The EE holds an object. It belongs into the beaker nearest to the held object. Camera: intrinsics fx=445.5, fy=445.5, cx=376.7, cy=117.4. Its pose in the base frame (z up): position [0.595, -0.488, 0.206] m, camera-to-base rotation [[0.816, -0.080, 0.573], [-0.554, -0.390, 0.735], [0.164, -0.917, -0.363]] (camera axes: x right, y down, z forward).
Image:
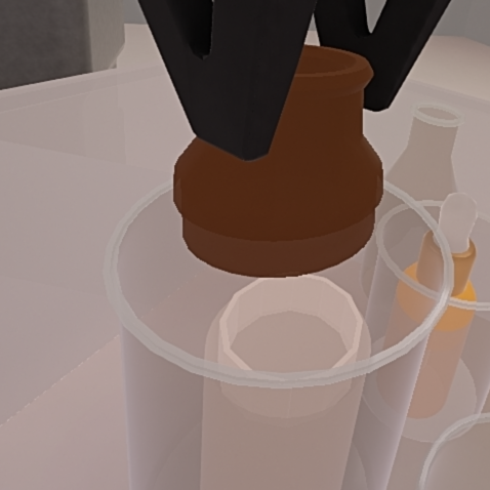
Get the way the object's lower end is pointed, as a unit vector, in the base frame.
[0.04, -0.10, -0.99]
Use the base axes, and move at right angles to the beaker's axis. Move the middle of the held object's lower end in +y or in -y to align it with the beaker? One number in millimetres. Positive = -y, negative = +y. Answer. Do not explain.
-1
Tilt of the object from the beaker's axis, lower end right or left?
right
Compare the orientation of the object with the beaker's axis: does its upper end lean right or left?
left
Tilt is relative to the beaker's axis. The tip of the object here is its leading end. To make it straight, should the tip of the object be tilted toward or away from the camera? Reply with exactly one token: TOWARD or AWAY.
AWAY
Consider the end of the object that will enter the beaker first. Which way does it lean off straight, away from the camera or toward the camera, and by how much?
Toward the camera, 4°
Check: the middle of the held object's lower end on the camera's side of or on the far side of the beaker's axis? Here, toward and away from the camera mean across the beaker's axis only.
camera's side
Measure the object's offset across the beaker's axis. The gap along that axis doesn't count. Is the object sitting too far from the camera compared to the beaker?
No
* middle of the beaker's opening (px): [294, 231]
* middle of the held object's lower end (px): [282, 217]
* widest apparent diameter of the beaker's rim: 330 px
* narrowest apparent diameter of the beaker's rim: 211 px
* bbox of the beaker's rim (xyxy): [115, 158, 445, 370]
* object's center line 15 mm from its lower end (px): [283, 151]
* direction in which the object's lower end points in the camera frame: [-0.08, 0.95, 0.31]
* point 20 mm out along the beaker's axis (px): [303, 151]
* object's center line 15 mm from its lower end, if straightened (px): [289, 153]
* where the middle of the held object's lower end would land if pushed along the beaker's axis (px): [280, 239]
